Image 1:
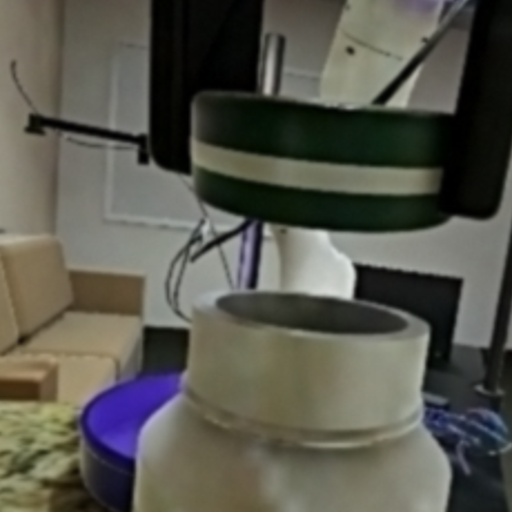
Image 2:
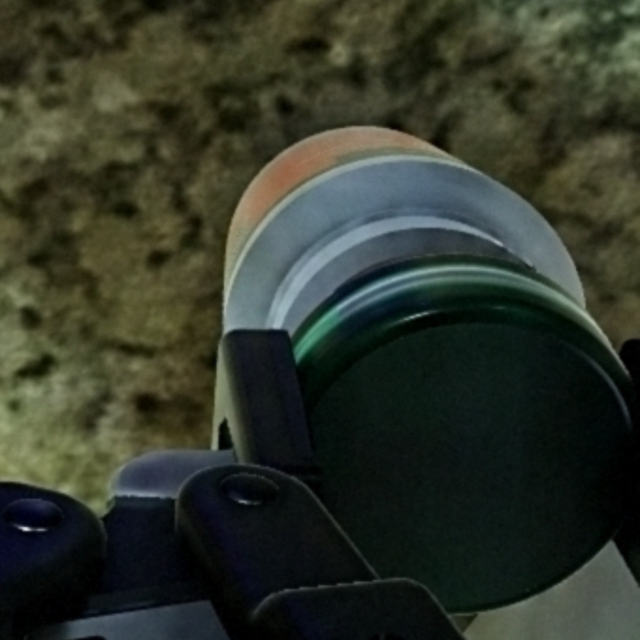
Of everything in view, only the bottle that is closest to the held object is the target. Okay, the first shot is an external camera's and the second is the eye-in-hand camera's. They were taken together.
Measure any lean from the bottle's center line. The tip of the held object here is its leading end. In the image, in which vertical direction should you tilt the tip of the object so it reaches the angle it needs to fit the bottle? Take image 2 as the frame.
Down
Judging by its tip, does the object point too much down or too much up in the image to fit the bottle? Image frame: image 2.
up
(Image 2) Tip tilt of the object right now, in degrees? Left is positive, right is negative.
+3°
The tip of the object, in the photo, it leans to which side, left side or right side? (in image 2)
left
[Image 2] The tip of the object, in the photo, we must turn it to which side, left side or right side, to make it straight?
right
